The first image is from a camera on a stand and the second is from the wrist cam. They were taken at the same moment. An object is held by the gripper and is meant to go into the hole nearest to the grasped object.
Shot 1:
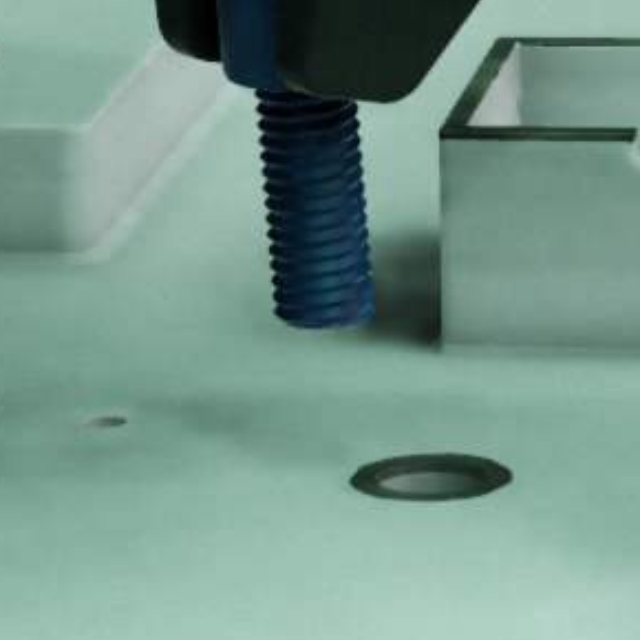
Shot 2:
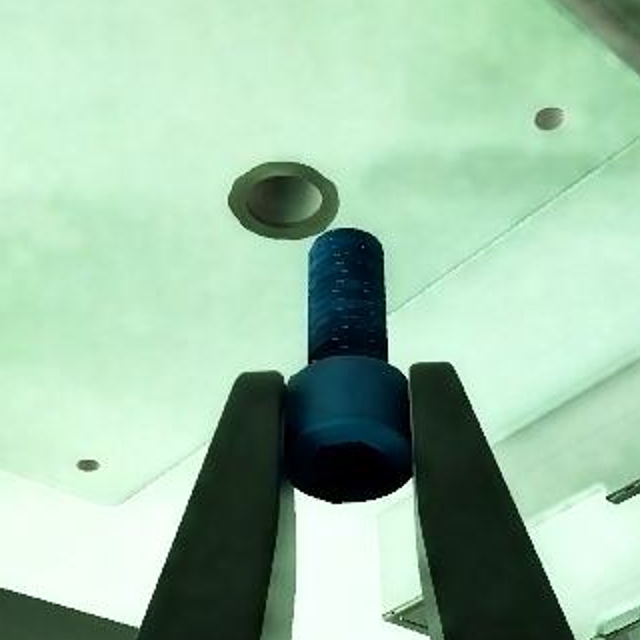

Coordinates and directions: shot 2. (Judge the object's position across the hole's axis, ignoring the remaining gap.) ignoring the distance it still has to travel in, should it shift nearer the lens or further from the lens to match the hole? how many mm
further from the lens, 5.4 mm

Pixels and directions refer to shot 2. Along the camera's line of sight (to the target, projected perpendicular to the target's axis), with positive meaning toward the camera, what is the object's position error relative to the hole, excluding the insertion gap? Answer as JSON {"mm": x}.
{"mm": 5.4}

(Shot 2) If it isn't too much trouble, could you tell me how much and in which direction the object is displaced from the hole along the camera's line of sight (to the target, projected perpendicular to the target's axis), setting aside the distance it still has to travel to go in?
5.4 mm toward the camera

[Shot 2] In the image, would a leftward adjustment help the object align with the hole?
Yes

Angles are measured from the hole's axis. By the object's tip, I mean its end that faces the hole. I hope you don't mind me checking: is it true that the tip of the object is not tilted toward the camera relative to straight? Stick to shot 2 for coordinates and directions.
Yes
